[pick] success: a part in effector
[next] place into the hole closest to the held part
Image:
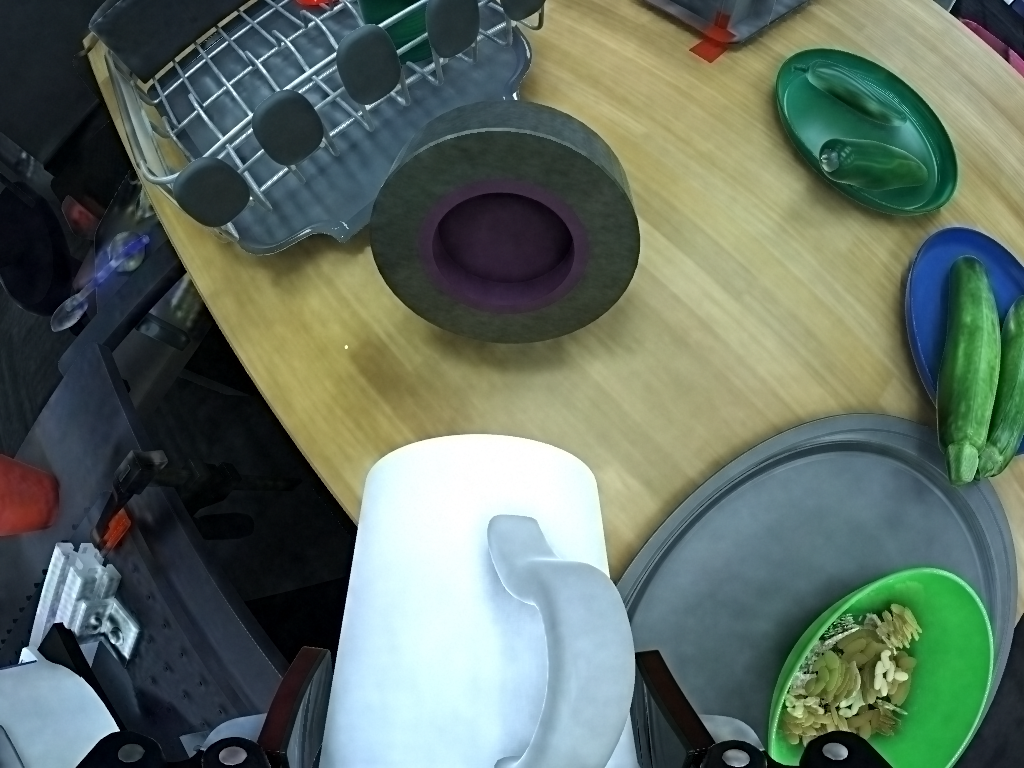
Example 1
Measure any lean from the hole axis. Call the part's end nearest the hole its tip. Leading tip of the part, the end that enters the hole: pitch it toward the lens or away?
Toward the lens
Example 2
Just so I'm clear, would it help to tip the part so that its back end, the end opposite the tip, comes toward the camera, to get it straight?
No
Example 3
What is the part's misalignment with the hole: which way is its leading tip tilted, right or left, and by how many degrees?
Left, 5 degrees
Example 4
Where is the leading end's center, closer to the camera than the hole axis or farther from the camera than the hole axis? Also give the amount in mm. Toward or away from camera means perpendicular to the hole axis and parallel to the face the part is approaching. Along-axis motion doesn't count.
Closer, 17.4 mm
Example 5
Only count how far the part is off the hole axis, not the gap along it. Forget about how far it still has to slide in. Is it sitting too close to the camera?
Yes
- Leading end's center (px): (480, 495)
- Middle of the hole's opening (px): (502, 253)
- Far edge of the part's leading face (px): (476, 537)
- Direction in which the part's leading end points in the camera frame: [-0.02, -0.78, 0.62]
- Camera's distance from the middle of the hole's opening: 23.7 cm
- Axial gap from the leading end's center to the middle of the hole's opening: 127.3 mm
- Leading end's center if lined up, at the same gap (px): (472, 518)
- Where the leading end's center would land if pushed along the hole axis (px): (510, 223)
